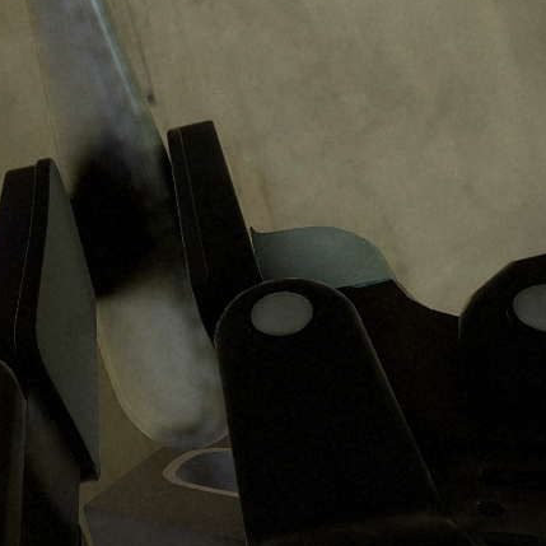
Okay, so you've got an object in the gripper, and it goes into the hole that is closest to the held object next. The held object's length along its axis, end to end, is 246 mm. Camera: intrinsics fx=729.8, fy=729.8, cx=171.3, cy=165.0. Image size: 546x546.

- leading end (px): [190, 445]
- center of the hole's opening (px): [255, 473]
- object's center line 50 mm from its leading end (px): [89, 98]
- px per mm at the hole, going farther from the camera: 3.4
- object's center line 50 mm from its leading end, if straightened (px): [88, 98]
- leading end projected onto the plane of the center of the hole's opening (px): [201, 484]
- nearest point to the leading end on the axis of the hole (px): [243, 433]
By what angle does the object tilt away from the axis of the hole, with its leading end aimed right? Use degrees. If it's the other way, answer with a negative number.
0
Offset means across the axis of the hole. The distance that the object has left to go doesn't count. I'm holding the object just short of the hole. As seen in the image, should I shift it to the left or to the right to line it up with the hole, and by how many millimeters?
To the right, 7.5 mm
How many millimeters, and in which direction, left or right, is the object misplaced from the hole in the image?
7.5 mm, left
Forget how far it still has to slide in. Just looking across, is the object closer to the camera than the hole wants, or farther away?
farther away
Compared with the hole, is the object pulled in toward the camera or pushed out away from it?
Pushed out
